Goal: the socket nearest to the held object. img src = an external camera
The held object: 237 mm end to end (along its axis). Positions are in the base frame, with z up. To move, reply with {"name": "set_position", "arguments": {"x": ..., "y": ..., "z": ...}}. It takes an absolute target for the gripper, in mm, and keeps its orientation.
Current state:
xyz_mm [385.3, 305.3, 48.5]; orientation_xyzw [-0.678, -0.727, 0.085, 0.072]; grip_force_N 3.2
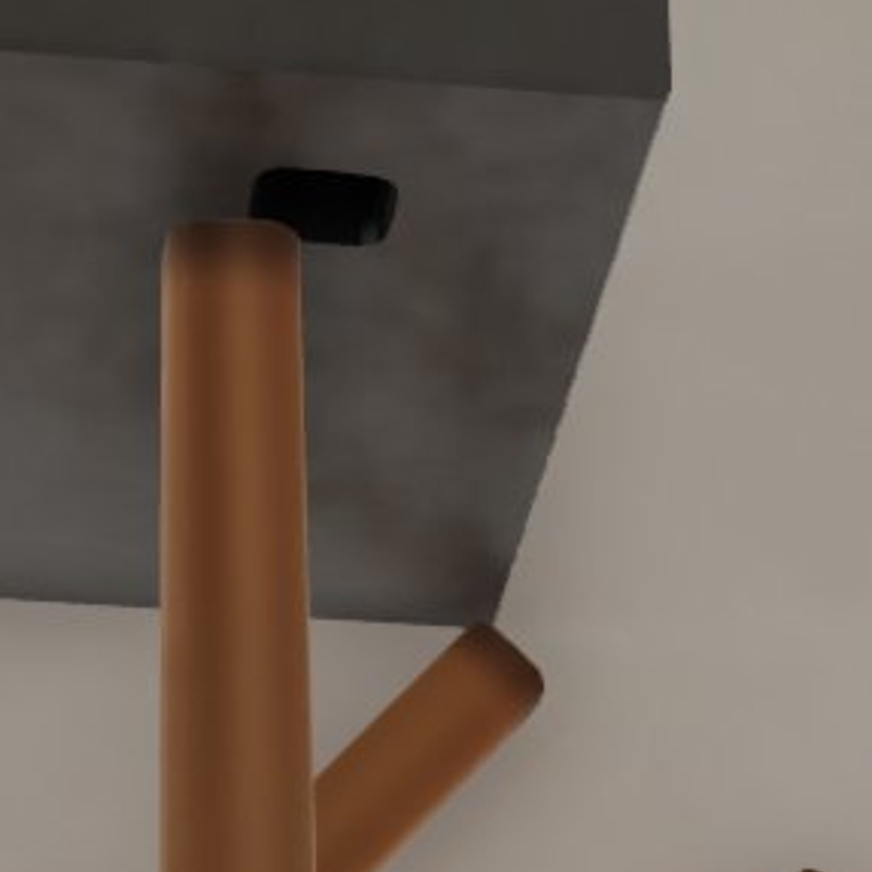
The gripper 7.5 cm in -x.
{"name": "set_position", "arguments": {"x": 310.3, "y": 305.3, "z": 48.5}}
